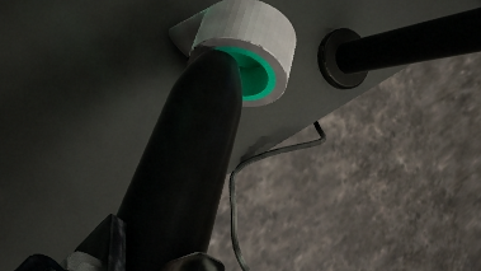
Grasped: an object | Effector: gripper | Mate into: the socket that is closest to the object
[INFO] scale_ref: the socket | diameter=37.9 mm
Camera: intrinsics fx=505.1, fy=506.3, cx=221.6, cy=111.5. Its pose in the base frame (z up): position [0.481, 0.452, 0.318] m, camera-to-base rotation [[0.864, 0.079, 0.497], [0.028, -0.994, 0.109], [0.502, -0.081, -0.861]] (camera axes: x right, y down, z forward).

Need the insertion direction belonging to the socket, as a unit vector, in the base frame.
[0.43, 0.85, -0.31]

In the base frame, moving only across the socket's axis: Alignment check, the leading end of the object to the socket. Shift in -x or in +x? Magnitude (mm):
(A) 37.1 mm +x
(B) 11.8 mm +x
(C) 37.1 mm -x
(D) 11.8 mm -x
B

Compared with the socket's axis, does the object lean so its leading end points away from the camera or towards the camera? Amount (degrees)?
Away, 12°

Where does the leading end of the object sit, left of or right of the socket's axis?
Left

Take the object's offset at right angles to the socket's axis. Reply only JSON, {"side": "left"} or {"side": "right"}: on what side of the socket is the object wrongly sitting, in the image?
{"side": "left"}

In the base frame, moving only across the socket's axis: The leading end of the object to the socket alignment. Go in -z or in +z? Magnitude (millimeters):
-z, 0.8 mm

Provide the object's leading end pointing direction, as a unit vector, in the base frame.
[0.48, 0.74, -0.47]

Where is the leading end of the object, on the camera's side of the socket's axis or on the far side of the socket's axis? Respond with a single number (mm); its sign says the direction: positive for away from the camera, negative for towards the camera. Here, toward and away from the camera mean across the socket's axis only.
-7.0

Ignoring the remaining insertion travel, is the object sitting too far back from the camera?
No.

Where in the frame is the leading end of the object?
[218, 66]

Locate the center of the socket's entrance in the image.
[236, 75]

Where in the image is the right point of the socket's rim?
[267, 85]

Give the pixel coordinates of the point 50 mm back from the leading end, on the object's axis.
[197, 127]

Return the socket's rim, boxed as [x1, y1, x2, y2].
[204, 51, 268, 96]

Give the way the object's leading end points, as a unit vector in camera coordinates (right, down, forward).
[0.20, -0.66, 0.73]

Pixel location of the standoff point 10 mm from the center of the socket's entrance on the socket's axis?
[232, 88]

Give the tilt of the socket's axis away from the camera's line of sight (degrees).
50°

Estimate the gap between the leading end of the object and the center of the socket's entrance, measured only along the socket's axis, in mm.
4.0 mm

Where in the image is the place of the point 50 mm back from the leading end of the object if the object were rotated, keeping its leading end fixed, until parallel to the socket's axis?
[194, 138]

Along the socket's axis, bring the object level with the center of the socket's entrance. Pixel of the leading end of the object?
[219, 61]
